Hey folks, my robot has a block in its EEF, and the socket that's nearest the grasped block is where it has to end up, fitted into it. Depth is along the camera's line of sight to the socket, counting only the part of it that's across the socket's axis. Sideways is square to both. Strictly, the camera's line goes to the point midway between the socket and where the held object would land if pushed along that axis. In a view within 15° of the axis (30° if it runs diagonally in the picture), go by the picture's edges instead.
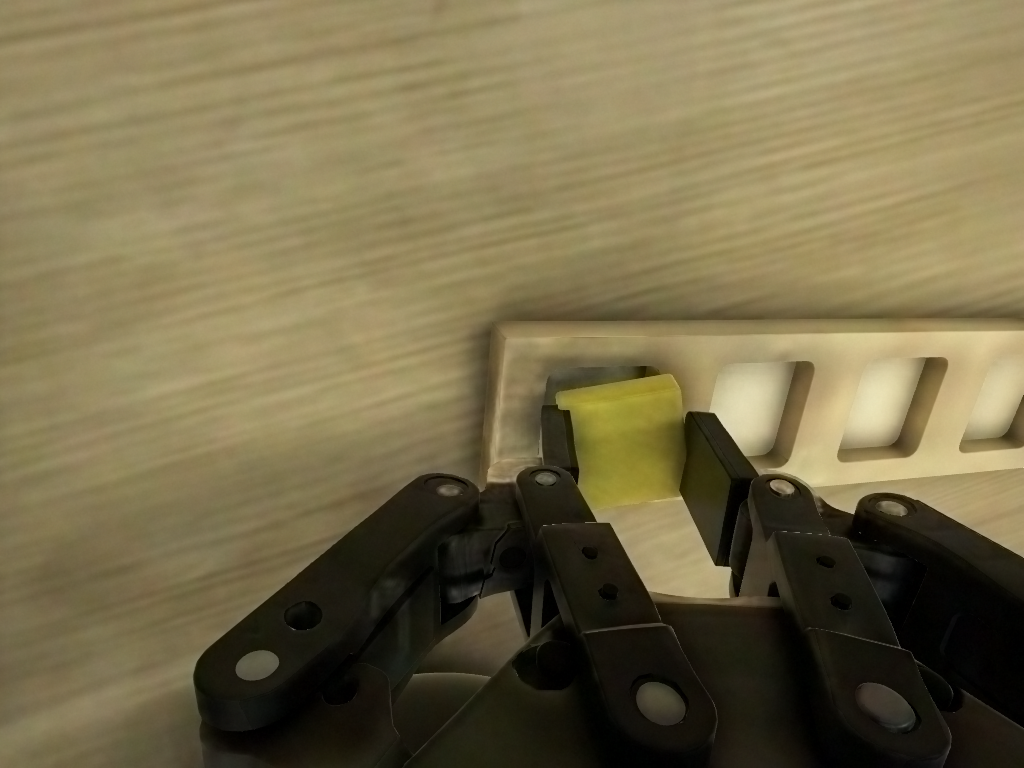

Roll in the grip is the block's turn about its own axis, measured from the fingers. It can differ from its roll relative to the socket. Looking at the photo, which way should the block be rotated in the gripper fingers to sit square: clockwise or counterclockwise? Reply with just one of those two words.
clockwise
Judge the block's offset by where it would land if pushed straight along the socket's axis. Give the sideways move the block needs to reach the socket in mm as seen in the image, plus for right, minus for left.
-3.3 mm
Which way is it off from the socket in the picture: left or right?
Right
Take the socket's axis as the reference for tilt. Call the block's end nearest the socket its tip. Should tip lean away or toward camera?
toward
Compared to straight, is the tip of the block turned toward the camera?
No
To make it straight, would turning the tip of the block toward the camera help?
Yes
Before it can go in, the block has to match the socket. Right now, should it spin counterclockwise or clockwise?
clockwise
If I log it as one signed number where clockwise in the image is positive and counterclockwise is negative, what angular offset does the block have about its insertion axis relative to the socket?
-16°
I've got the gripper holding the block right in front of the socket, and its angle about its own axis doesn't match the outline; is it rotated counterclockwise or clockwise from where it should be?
It's rotated 16° counterclockwise from where it should be.
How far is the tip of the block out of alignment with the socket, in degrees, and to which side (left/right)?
11 degrees, right
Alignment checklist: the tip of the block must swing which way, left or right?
left
